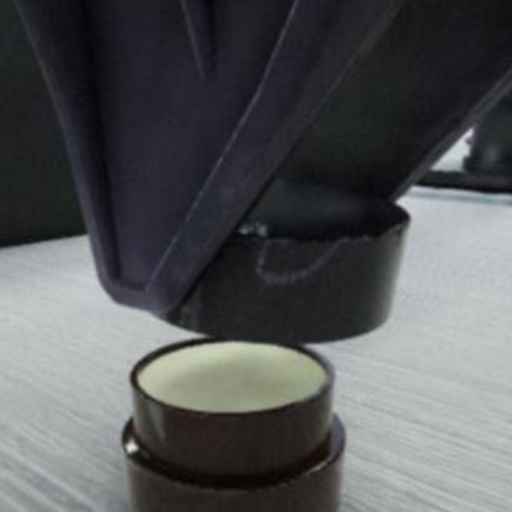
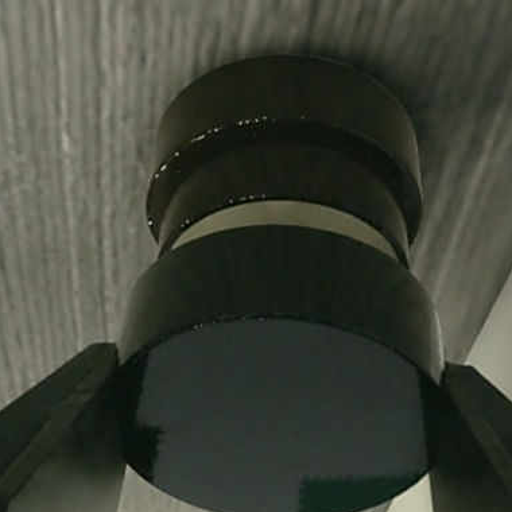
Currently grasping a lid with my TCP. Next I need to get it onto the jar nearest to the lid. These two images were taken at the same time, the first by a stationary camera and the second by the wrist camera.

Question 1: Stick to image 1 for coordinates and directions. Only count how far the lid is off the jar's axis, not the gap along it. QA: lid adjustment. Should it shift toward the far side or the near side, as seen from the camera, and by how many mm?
Far side, 4.1 mm
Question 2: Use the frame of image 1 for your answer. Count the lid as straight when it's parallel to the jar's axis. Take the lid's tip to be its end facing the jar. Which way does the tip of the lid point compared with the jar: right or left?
Left
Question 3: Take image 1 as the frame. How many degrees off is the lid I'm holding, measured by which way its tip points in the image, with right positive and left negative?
-5°
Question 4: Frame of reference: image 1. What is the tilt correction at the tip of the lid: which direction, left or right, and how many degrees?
Right, 5°
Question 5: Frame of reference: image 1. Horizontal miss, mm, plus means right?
5.7 mm
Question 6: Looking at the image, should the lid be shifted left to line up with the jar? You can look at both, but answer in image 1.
Yes
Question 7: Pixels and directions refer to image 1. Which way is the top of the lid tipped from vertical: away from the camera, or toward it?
toward
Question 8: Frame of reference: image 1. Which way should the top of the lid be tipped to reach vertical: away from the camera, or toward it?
away
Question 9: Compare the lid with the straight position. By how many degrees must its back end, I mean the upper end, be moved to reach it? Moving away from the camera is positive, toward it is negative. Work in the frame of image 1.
+2°
